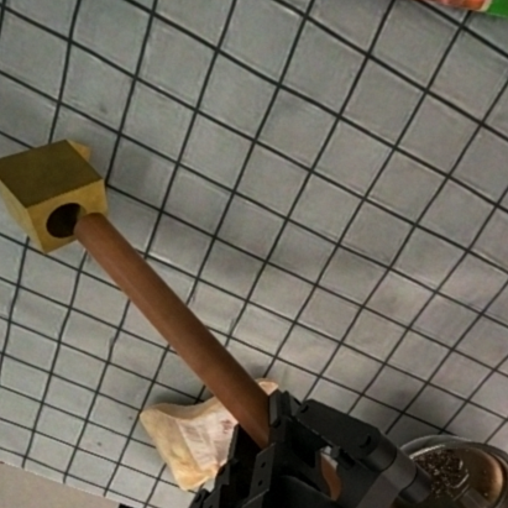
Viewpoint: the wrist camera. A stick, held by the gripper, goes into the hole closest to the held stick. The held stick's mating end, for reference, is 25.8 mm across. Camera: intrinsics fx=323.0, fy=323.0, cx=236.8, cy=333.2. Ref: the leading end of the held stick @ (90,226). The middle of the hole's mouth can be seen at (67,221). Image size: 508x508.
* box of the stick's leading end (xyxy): [73, 211, 106, 241]
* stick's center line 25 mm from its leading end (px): (112,251)
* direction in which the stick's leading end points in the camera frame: [-0.67, -0.72, 0.15]
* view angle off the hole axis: 50.4°

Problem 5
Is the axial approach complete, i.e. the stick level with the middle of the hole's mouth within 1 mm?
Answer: yes
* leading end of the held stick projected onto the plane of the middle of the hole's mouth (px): (90,226)
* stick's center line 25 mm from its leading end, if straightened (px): (112,250)

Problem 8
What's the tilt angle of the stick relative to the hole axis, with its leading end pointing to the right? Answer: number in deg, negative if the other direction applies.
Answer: 0.5

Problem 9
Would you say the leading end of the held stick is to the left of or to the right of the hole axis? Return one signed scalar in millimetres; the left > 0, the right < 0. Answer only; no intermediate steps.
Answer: -9

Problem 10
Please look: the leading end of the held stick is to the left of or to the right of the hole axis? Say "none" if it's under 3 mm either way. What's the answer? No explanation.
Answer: right

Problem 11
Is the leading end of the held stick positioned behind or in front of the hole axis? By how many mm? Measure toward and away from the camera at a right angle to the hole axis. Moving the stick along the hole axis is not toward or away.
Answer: 18 mm behind

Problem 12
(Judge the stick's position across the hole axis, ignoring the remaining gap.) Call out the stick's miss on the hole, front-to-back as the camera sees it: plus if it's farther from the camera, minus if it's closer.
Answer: +18 mm
